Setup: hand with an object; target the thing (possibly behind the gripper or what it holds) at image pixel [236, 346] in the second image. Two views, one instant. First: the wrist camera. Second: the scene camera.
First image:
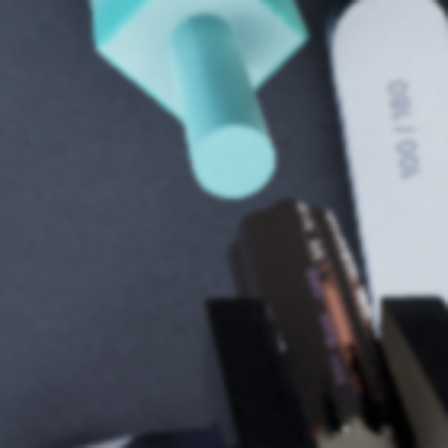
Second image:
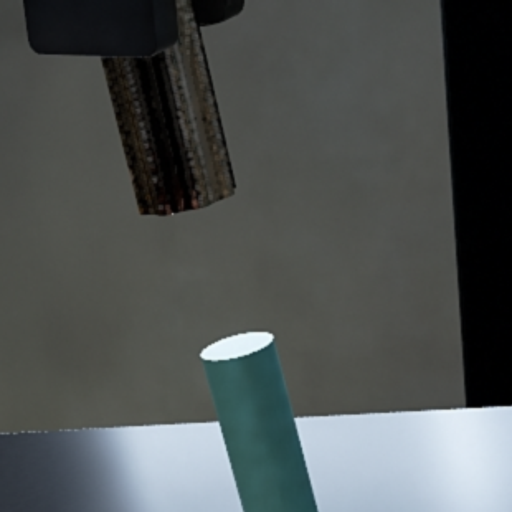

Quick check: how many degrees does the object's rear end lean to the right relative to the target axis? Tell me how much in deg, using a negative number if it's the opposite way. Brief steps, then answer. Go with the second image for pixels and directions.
Leading end at (188,200)
20 mm back along its center line: (156,68)
If it were straight, that would be at (153,69)
The difference has a component of 3.5 px to the right
At about 6.83 px/mm, that's 3.5 / 6.83 = 0.5 mm
Its rear end leans asin(0.5 / 20) = 1° that way, so its leading end points to the left
So: 1

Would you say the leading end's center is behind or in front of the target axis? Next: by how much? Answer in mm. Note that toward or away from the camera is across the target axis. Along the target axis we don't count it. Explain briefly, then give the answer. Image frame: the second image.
The second image: leading end at (188,200), target at (236,346)
The first image: leading end at (287,251), target at (234,162)
Let g be the gap along the axis, d the offset away from the second image's camera, and s the offset to the right in the second image
s ≈ -1.5 mm
In the second image it looks 23.1 mm out along the axis: 0.96 g + 0.28 d = 23.1
In the first image it looks 3.6 mm across the axis (right is positive): -0.95 d - 0.31 s = 3.6
Solving: g = 25.0 mm, d = -3.3 mm
So: in front, 3.3 mm
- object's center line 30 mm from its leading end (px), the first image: (329,393)
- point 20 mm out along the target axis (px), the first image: (253,235)
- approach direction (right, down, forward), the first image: [-0.01, -0.36, 0.93]
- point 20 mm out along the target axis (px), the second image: (204,224)
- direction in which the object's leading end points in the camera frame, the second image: [0.22, 0.91, 0.36]
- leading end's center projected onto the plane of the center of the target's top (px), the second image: (229,354)
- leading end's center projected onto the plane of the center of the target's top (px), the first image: (259,158)
